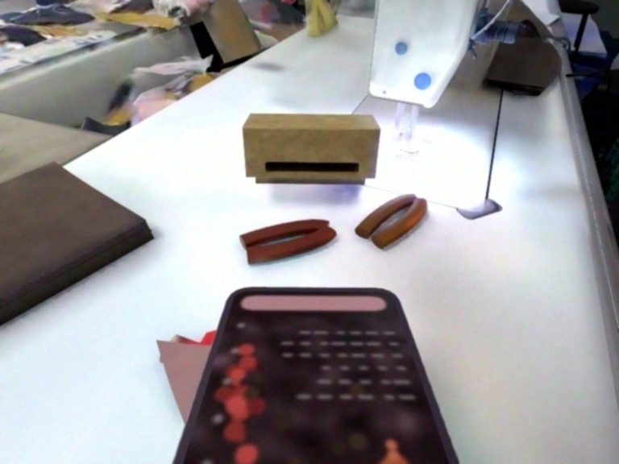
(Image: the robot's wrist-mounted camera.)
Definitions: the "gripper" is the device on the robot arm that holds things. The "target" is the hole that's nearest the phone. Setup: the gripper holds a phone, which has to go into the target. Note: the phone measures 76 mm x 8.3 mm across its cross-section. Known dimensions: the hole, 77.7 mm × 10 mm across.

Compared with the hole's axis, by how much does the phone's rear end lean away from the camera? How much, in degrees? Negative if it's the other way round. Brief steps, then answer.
If it were straight, the phone would be seen about 39° from end-on
It's seen about 34° from end-on
Its rear end leans 39 - 34 = 5° closer to the camera, so its leading end points farther from the camera
Answer: -5

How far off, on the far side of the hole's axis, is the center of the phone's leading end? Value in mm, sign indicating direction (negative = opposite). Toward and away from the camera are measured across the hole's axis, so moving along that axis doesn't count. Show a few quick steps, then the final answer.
Leading end at (313, 292), hole at (312, 168)
Gap along the axis ≈ 163.7 mm
Pushed straight in, it lands at (312, 167)
Its miss has a component of 0.5 px closer to the camera
Scale that way ≈ 1.14 px/mm
Offset = 0.5 / 1.14 = 0.4 mm
Answer: -0.4

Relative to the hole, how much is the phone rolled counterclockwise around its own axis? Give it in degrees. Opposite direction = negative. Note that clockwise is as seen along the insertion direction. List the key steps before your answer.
Across its leading end, its midline runs from (241, 292) to (384, 293)
Matched to the hole, that would run from (241, 292) to (384, 293)
So it's rolled about 0°
Answer: 0

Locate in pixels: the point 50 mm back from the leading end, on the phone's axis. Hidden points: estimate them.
(314, 375)

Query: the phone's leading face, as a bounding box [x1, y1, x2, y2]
[241, 285, 384, 300]

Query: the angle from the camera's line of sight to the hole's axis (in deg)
20°

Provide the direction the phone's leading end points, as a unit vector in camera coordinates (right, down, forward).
[0.00, -0.42, 0.91]

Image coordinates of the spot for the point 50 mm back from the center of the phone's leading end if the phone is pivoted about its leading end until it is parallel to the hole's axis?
(313, 384)

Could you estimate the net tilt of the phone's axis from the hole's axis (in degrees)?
5°
